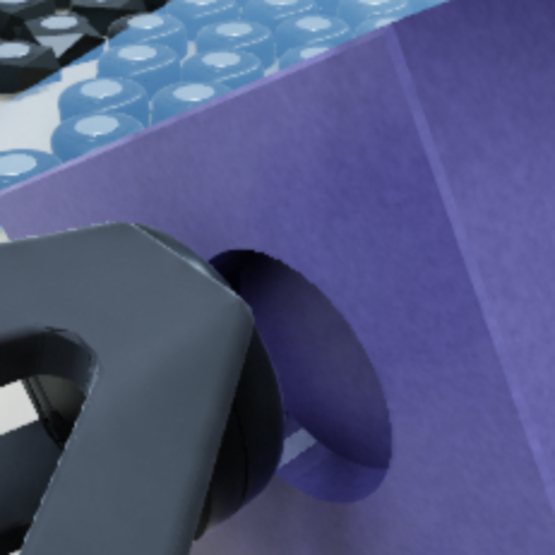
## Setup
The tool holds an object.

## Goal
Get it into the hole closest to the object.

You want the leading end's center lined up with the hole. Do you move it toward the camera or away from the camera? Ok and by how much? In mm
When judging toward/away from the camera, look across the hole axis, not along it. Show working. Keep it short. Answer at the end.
Leading end at (203, 349), hole at (283, 382)
Gap along the axis ≈ 9.9 mm
Pushed straight in, it lands at (276, 308)
Its miss has a component of 33.1 px toward the camera
Scale that way ≈ 5.17 px/mm
Offset = 33.1 / 5.17 = 6.4 mm
=> away, 6.4 mm
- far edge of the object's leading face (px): (155, 382)
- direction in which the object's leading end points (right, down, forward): [0.67, -0.46, 0.58]
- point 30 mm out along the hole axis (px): (49, 530)
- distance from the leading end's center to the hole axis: 9.5 mm
